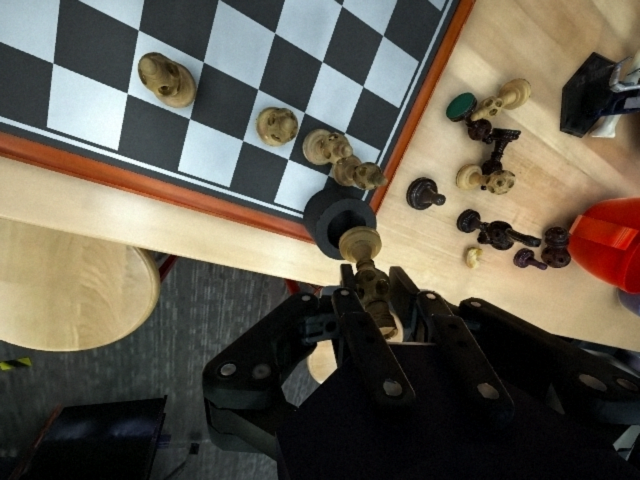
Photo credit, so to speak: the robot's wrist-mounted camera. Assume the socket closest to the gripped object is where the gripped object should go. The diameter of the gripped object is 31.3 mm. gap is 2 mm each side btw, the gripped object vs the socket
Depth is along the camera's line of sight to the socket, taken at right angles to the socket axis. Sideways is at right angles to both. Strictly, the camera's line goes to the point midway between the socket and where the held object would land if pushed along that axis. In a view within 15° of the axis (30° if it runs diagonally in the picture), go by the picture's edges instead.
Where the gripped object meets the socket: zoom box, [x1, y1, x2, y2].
[270, 180, 470, 380]
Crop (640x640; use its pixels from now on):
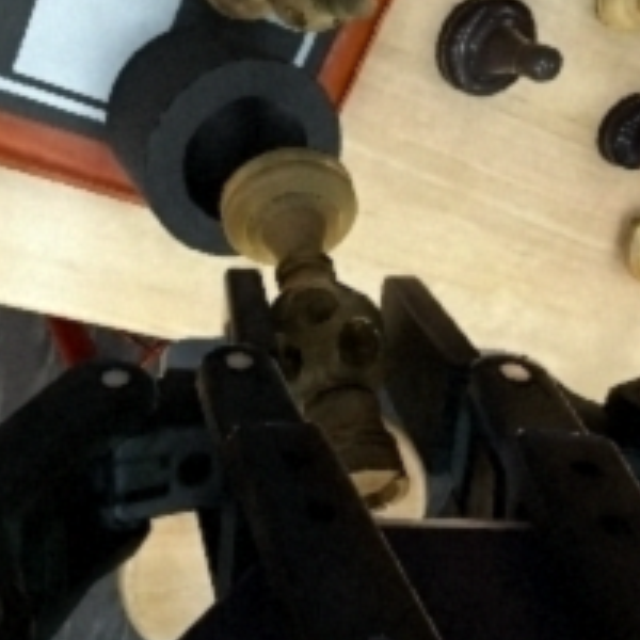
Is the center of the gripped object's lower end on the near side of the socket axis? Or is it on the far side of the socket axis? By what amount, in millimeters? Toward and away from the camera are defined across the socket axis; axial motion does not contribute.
near side, 0.7 mm
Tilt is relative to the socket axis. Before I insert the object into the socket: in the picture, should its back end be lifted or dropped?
Lifted
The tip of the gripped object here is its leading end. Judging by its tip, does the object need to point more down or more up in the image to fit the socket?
down
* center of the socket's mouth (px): (246, 162)
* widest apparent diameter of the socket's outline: 135 px
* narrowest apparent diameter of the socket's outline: 116 px
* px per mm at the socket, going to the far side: 3.3
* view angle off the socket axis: 30 deg
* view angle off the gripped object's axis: 43 deg
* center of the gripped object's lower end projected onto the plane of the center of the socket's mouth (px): (245, 160)
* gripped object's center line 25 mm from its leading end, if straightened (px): (335, 240)
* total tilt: 23 deg
